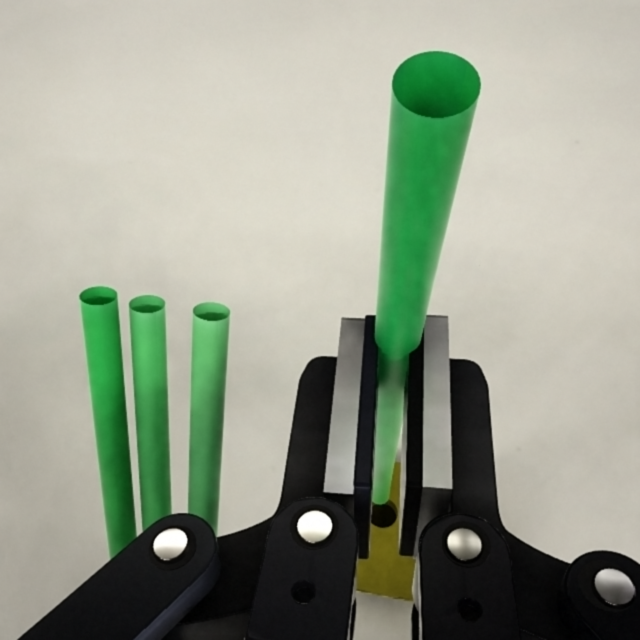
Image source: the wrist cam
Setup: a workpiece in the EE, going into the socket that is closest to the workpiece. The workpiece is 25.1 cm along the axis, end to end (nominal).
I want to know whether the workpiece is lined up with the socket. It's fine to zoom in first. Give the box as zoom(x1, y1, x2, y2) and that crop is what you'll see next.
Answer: zoom(320, 460, 420, 560)
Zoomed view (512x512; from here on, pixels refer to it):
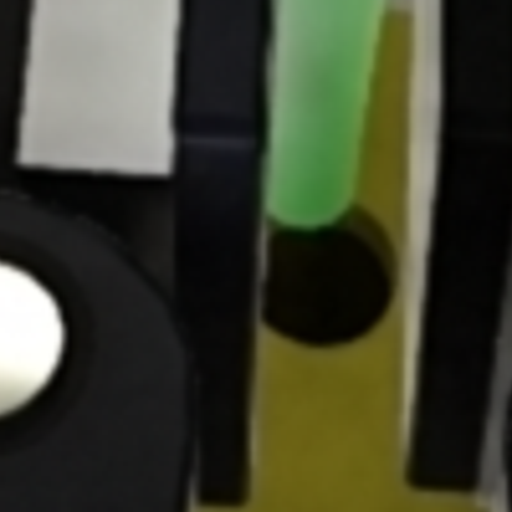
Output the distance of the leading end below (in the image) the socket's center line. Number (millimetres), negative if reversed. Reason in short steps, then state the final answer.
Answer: Leading end at (304, 179), socket at (319, 269)
Gap along the axis ≈ 20.4 mm
Pushed straight in, it lands at (302, 215)
Its miss has a component of 55.1 px toward the top of the picture
Scale that way ≈ 12.03 px/mm
Offset = 55.1 / 12.03 = 4.6 mm
Answer: -4.6
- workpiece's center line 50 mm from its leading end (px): (319, 70)
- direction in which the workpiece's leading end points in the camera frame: [0.06, 0.37, 0.93]
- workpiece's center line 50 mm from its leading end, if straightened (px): (312, 71)
